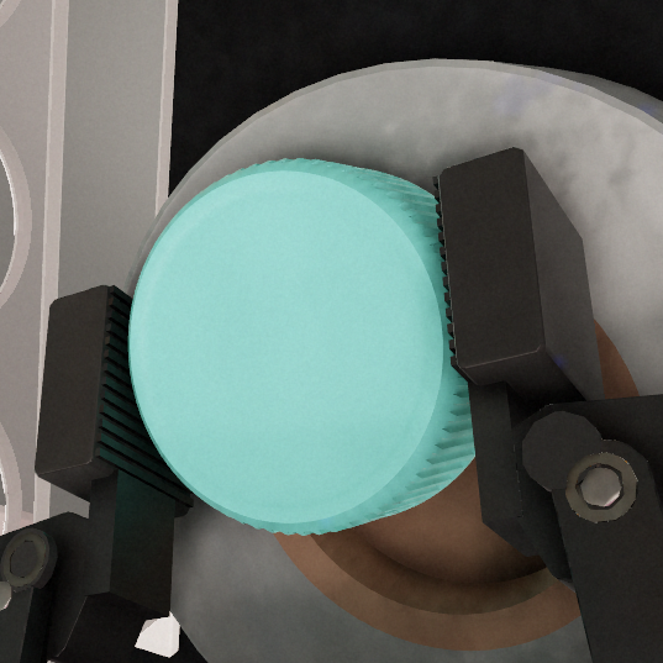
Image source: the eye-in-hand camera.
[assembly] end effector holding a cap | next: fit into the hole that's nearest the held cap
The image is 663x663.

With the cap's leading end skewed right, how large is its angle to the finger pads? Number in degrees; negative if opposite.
1
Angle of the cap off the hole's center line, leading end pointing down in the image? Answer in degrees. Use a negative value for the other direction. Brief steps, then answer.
Leading end at [338, 341]
10 mm back along its center line: [294, 343]
If it were straight, that would be at [299, 363]
The difference has a component of 18.3 px up in the image
At about 10.85 px/mm, that's 18.3 / 10.85 = 1.7 mm
Its tail end leans asin(1.7 / 10) = 10° that way, so its leading end points down in the image
Answer: 10
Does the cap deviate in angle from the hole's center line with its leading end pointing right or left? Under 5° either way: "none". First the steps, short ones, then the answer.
Leading end at [338, 341]
10 mm back along its center line: [294, 343]
If it were straight, that would be at [299, 363]
The difference has a component of 6.3 px left
At about 10.26 px/mm, that's 6.3 / 10.26 = 0.6 mm
Its tail end leans asin(0.6 / 10) = 3° that way, so its leading end points right
Answer: none
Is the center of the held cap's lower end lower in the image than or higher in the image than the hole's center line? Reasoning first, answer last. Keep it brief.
Leading end at [338, 341], hole at [430, 446]
Gap along the axis ≈ 5.9 mm
Pushed straight in, it lands at [359, 330]
Its miss has a component of 107.5 px up in the image
Scale that way ≈ 9.6 px/mm
Offset = 107.5 / 9.6 = 11.2 mm
Answer: Higher
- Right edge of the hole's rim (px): [610, 470]
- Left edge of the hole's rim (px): [273, 425]
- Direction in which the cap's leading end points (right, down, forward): [0.48, 0.07, 0.87]
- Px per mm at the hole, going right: 9.7
